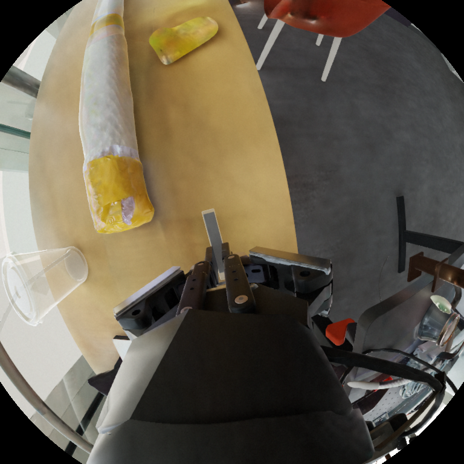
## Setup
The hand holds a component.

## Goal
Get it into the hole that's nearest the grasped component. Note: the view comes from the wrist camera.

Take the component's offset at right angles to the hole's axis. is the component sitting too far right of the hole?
yes

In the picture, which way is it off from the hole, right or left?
right
